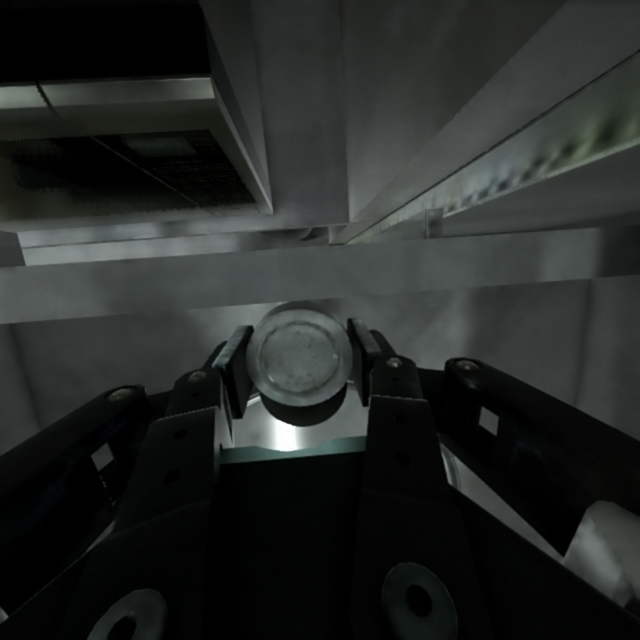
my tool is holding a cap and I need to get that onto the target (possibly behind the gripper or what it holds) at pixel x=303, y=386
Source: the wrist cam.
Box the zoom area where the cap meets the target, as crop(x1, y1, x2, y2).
crop(150, 210, 450, 510)
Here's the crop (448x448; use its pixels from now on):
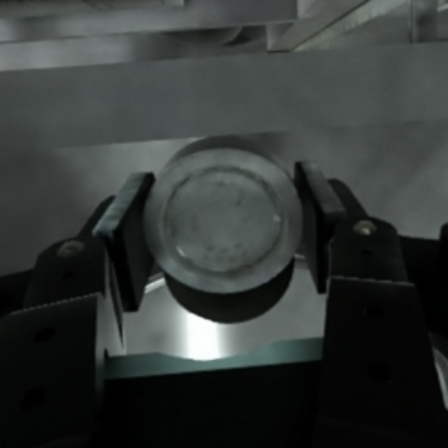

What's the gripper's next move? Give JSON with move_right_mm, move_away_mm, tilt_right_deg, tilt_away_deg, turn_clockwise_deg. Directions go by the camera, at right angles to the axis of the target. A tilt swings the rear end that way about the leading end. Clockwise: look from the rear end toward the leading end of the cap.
{"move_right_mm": 1.1, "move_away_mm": 20.4, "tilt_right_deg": 1, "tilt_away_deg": -8, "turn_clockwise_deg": 0}
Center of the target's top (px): (229, 264)
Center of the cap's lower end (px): (225, 204)
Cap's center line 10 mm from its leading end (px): (224, 220)
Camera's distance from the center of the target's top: 12.5 cm
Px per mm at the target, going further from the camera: 3.1
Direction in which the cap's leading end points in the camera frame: [-0.05, -0.32, 0.95]
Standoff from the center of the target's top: 5 mm
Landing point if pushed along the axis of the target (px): (225, 199)
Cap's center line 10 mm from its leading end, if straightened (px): (225, 215)
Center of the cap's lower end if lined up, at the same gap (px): (229, 271)
